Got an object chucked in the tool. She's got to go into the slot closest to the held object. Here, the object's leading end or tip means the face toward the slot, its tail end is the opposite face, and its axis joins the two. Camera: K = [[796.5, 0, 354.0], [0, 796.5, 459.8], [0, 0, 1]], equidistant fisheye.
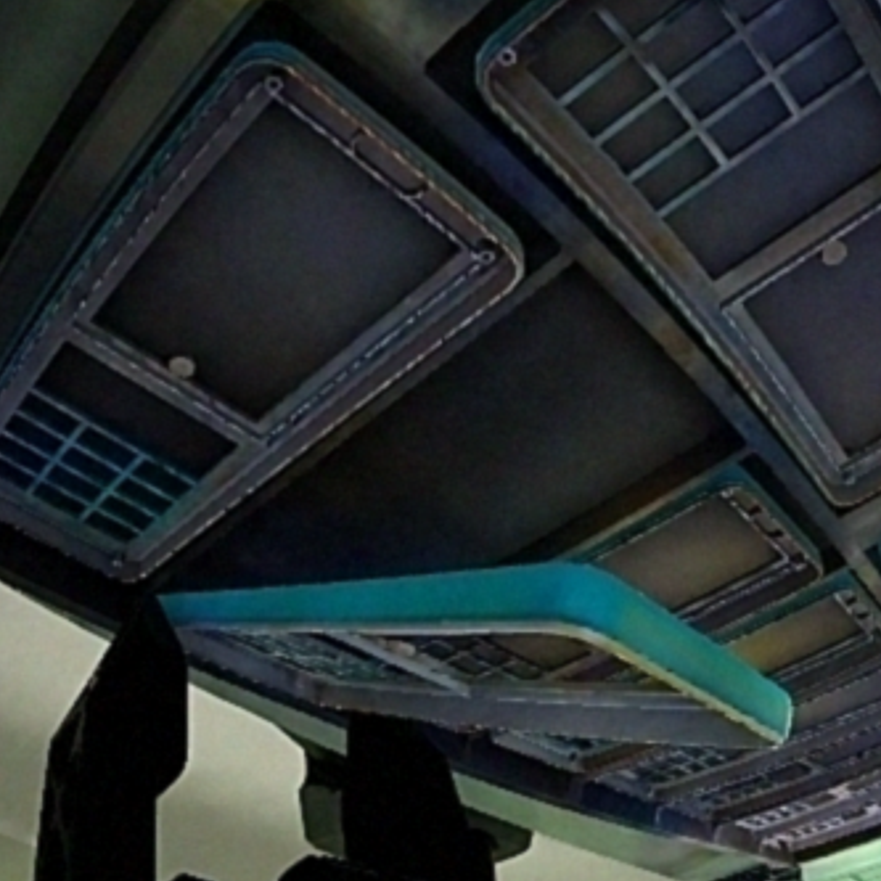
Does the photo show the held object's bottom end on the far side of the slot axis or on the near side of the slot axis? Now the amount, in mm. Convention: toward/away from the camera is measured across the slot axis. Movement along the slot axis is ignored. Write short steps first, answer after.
Leading end at [393, 643], slot at [413, 536]
Gap along the axis ≈ 34.7 mm
Pushed straight in, it lands at [398, 493]
Its miss has a component of 42.9 px to the near side
Scale that way ≈ 2.93 px/mm
Offset = 42.9 / 2.93 = 14.6 mm
So: Near side, 14.6 mm

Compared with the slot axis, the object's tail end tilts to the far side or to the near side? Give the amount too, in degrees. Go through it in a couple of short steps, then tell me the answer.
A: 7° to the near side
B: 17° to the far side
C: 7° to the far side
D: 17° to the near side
If it were straight, the object would be seen about 61° from end-on
It's seen about 78° from end-on
Its tail end leans 78 - 61 = 17° to the far side, so its leading end points to the near side
So: B

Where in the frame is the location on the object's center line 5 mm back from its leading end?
[385, 669]

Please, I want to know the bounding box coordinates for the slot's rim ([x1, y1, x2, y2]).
[142, 259, 759, 680]

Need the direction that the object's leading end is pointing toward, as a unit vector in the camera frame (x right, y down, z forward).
[0.30, -0.87, 0.40]

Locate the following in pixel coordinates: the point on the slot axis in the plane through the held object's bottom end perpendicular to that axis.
[409, 679]

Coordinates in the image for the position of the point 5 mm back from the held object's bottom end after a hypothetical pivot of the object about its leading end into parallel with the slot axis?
[392, 667]
